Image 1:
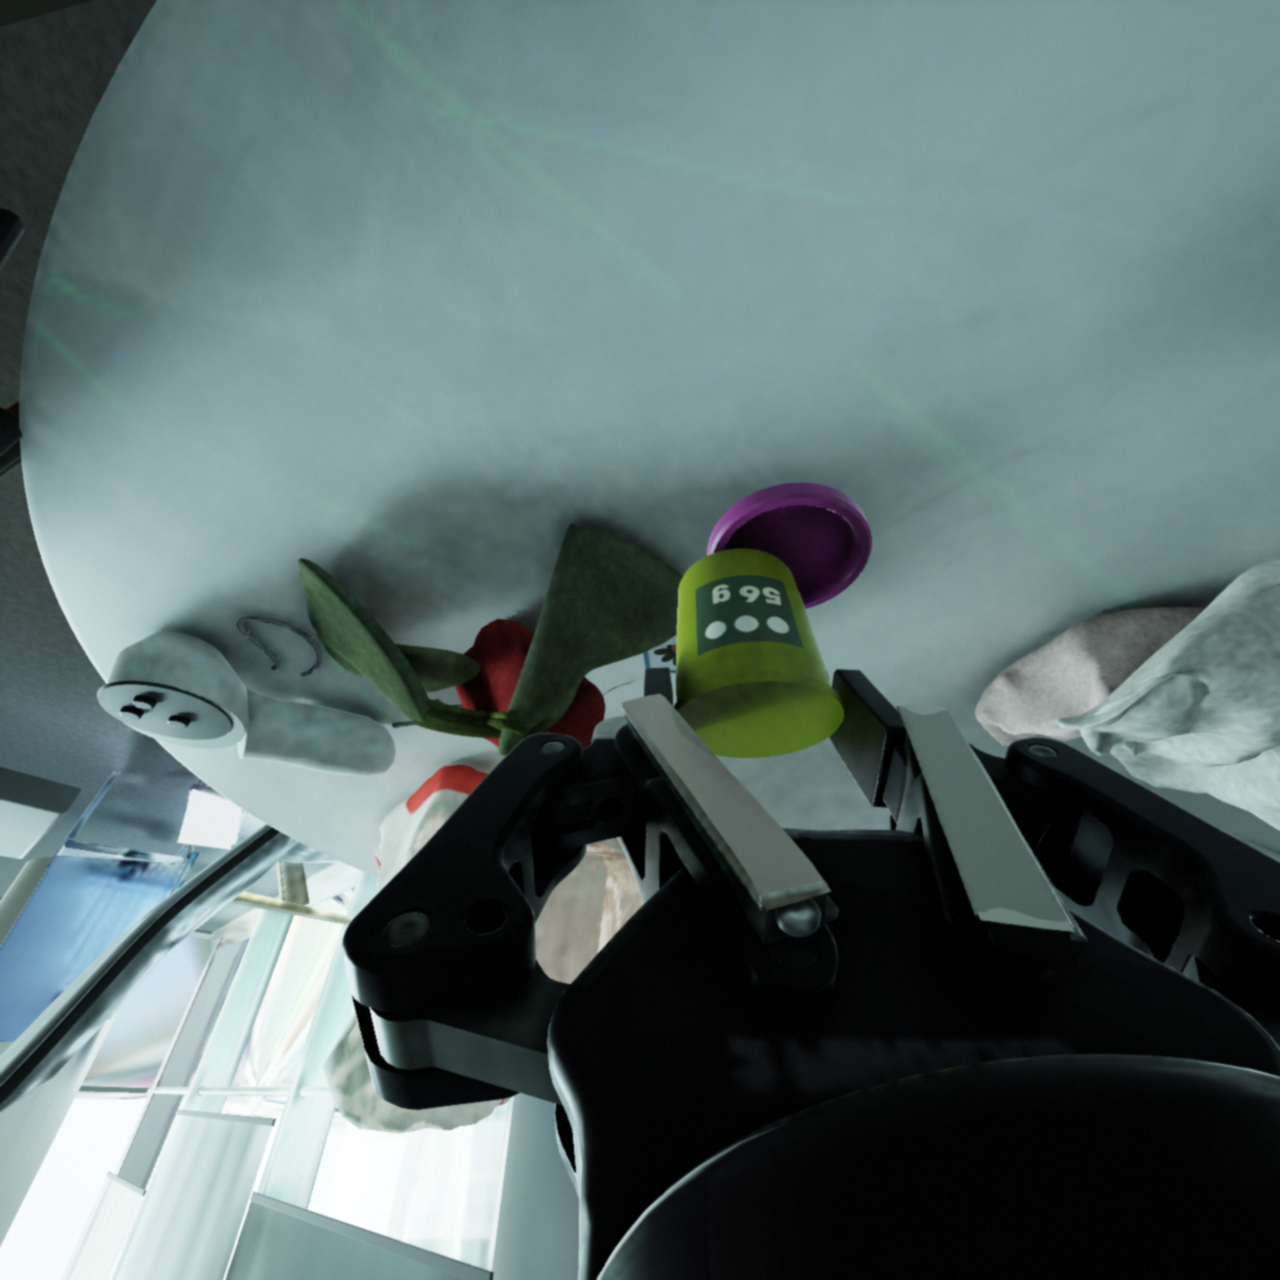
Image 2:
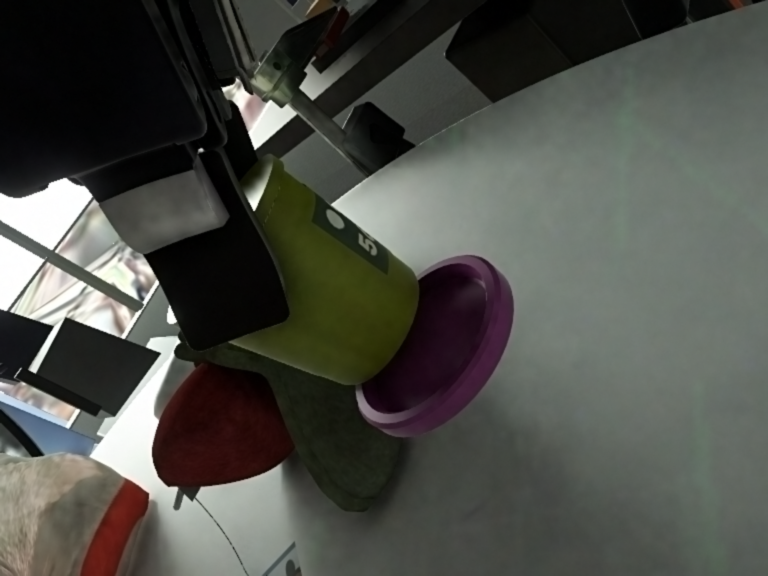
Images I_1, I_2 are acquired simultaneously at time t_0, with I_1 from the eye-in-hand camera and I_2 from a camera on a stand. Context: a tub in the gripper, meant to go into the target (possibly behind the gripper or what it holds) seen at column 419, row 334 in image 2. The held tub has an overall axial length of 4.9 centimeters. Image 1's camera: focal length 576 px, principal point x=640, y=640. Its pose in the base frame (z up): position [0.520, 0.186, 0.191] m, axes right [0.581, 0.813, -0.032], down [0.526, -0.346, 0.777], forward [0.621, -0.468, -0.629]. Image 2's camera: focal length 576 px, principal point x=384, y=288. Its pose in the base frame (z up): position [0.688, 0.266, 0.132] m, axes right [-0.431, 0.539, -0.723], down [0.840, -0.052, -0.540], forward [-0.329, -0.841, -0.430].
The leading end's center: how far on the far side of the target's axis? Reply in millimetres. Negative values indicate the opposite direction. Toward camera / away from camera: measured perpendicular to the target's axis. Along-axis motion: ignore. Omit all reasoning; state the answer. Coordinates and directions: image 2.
17.9
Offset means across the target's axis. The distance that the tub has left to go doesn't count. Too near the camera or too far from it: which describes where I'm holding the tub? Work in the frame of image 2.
Too far from it.
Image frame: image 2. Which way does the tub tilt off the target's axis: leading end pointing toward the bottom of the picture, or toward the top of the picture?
up
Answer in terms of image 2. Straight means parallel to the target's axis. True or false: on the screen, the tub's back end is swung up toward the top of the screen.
False
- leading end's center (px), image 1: x=735, y=586
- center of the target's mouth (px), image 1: x=789, y=561
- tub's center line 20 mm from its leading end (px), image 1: x=740, y=637
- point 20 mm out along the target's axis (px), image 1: x=797, y=608
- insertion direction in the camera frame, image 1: [0.03, -0.78, 0.63]
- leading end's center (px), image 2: x=376, y=325
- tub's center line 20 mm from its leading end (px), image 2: x=317, y=291
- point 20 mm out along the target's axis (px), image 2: x=360, y=292
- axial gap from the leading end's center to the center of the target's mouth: 2.4 mm
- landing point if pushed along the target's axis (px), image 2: x=382, y=329
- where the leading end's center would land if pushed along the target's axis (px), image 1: x=734, y=581
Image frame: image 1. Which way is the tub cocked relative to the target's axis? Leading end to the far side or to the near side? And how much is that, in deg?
4° to the near side
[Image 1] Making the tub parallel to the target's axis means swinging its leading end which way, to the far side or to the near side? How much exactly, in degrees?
4° to the far side
